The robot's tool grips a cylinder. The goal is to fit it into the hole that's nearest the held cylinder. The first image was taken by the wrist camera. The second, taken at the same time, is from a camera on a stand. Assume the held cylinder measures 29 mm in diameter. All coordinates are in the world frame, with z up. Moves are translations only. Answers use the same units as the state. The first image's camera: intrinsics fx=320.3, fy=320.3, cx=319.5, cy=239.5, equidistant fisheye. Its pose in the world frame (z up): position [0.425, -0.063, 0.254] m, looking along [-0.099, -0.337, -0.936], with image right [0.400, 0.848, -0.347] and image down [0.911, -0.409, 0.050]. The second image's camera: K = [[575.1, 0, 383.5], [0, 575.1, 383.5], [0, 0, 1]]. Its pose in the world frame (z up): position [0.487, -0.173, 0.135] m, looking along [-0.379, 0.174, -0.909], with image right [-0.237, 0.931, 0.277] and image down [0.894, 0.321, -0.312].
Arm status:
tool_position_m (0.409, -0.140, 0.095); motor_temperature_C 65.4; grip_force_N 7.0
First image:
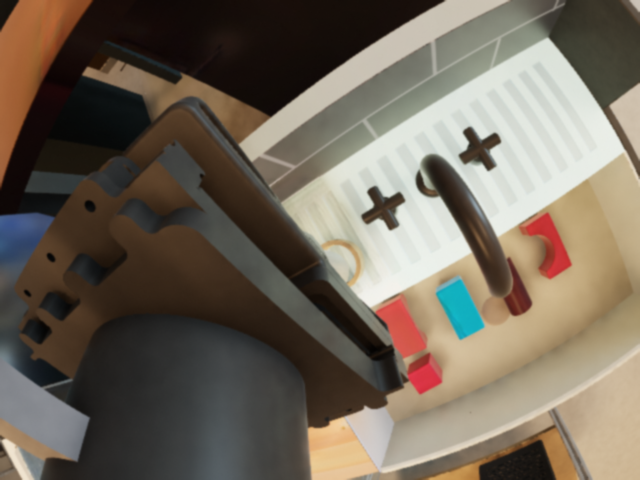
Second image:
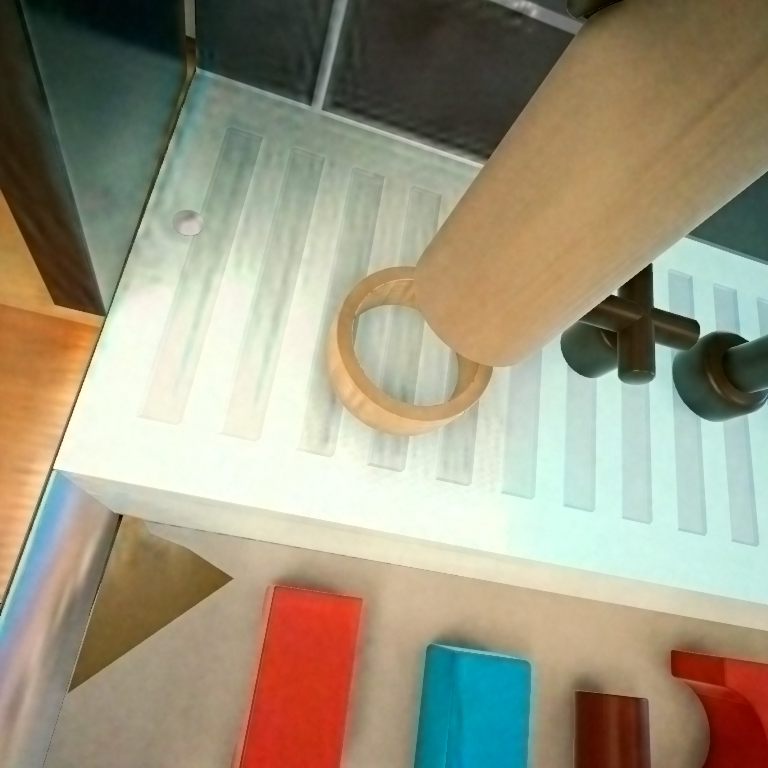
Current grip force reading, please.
7.0 N
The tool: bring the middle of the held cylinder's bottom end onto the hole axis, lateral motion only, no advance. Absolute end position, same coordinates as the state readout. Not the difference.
(0.406, -0.143, 0.095)
